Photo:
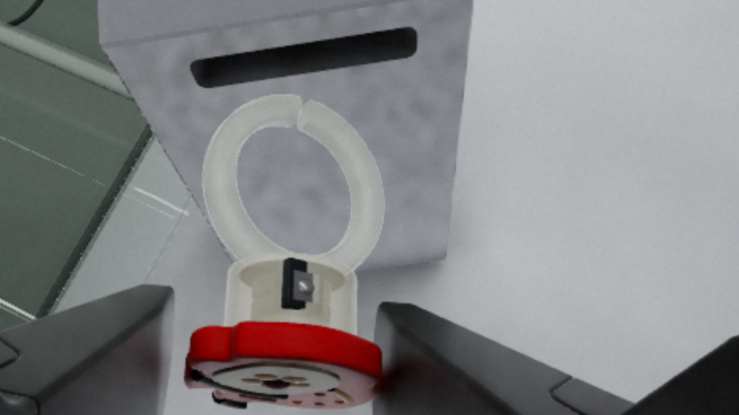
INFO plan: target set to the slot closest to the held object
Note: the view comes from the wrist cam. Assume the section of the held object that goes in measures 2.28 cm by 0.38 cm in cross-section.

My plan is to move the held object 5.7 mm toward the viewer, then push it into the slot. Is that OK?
No. Swing the held object's back end 9 deg to the right, pivoting on its leading end. Roll it 35 deg anticlockwise, as seen from its back end. Then make that move, and guide it straight in.
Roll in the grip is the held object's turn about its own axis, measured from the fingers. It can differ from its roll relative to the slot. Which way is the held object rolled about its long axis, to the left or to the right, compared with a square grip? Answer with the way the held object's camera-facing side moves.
Right
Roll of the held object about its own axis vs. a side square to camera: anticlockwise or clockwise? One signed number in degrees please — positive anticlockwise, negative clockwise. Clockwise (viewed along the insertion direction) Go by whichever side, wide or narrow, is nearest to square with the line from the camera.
-28
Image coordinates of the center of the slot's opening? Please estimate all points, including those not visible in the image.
[303, 58]
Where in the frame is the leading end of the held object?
[300, 101]
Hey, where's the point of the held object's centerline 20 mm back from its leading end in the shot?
[293, 259]
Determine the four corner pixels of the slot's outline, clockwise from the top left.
[186, 61], [417, 25], [417, 56], [199, 89]
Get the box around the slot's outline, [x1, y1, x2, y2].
[186, 25, 417, 89]
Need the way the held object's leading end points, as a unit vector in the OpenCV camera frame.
[0.06, -0.91, 0.40]
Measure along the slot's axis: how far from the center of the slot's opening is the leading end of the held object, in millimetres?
2.5 mm
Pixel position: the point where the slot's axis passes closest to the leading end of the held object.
[306, 78]
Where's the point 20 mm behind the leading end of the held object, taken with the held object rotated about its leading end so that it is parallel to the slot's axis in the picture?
[319, 260]
